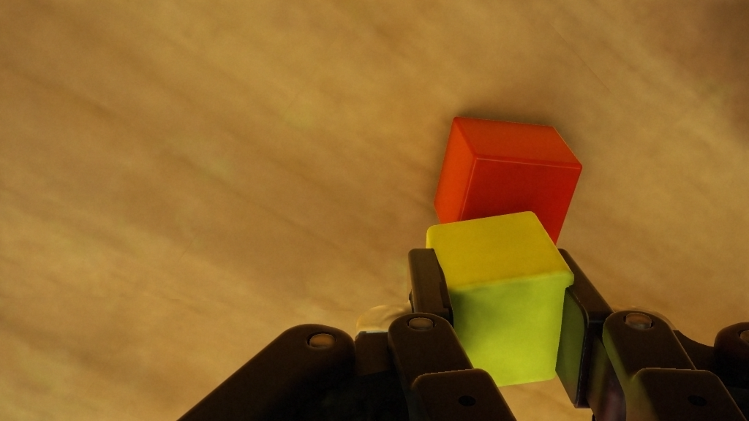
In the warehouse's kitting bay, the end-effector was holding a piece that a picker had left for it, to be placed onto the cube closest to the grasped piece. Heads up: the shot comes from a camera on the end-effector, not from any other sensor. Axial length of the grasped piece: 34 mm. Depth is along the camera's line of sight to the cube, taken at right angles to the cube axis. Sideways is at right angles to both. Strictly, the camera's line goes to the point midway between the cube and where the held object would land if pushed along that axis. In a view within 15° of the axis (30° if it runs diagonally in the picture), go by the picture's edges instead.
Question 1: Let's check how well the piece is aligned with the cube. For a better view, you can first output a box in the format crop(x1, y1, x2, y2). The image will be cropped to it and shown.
crop(350, 50, 720, 420)
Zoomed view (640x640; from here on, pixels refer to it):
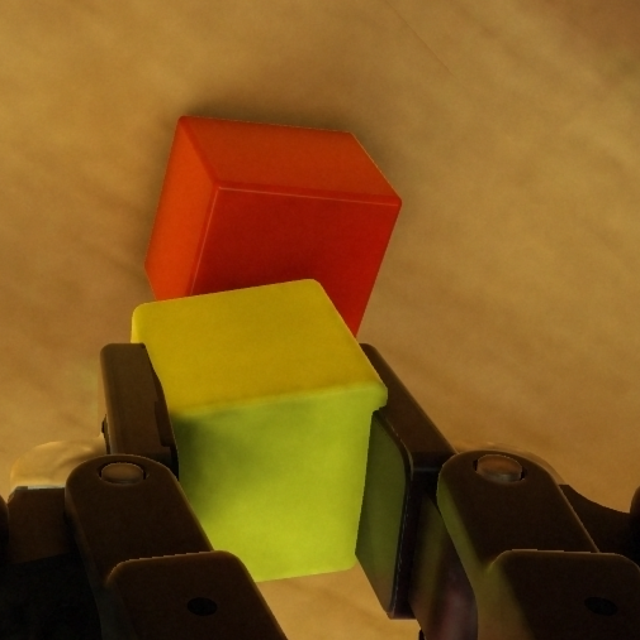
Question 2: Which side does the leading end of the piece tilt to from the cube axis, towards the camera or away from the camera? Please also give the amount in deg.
10 deg away
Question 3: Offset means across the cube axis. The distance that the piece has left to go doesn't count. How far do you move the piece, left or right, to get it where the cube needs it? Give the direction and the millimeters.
16.3 mm right
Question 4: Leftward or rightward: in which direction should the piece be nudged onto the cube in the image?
Rightward
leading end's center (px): (219, 372)
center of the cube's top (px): (286, 277)
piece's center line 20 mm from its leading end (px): (243, 438)
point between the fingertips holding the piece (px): (232, 403)
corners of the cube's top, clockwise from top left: (213, 183), (406, 199), (352, 361), (173, 351)
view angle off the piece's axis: 29 deg
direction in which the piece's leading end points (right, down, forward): [-0.02, -0.39, 0.92]
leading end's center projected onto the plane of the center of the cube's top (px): (192, 307)
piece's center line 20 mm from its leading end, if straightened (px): (253, 454)
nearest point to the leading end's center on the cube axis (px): (322, 340)
